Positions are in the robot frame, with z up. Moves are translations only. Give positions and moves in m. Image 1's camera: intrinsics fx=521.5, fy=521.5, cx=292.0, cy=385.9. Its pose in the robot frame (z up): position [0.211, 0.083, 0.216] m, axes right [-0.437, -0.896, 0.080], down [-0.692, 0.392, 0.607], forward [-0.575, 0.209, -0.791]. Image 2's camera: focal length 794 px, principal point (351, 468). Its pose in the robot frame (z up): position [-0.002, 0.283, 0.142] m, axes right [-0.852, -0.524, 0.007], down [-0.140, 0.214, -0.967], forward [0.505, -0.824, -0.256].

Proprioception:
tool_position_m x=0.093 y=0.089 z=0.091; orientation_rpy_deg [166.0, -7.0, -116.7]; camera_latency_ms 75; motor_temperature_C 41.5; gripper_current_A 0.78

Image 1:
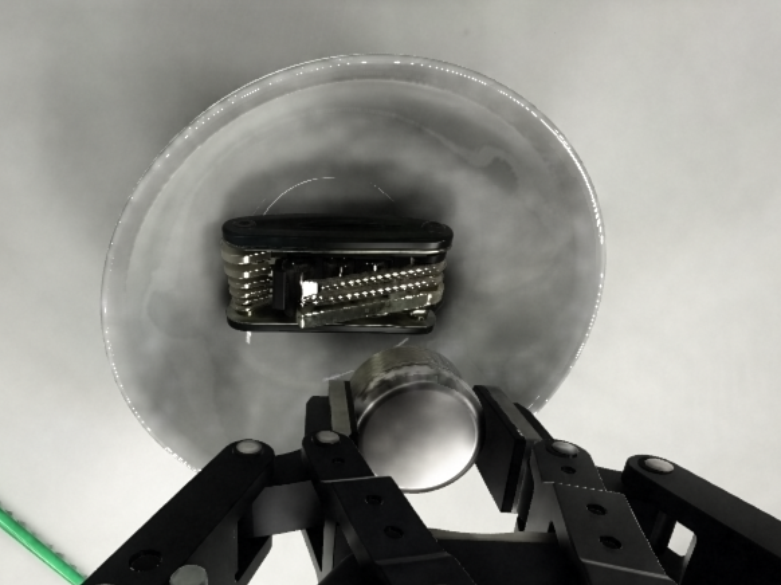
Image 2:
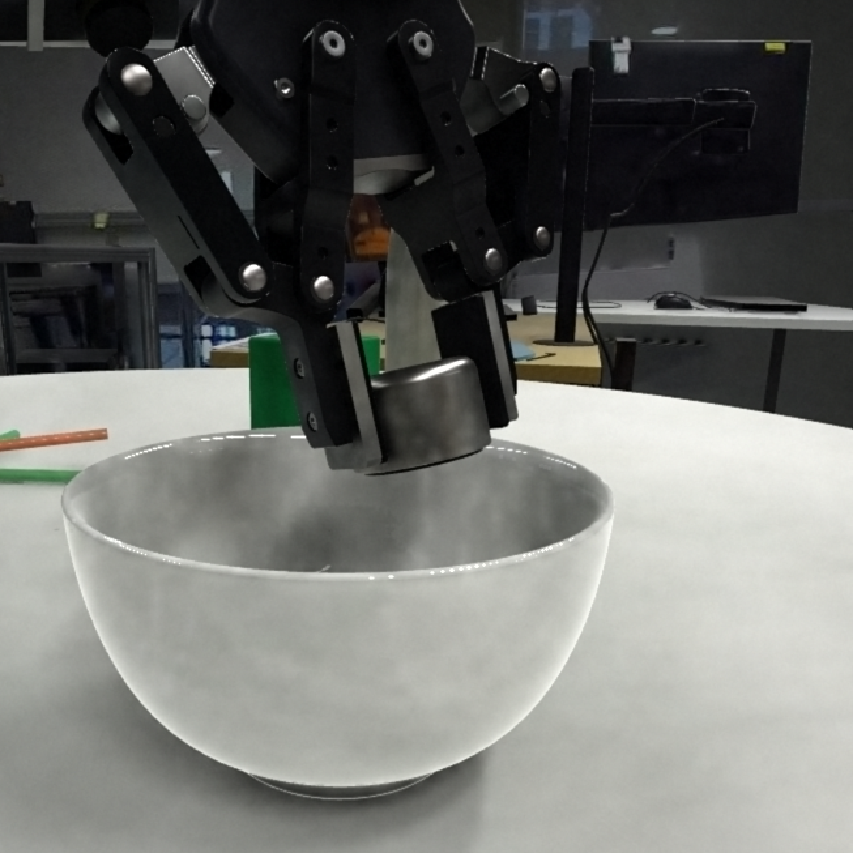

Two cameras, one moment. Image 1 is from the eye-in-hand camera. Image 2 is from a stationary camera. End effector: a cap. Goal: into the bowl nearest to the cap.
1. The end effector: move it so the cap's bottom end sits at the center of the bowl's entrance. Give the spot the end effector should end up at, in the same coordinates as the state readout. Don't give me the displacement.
x=0.117 y=0.095 z=0.084
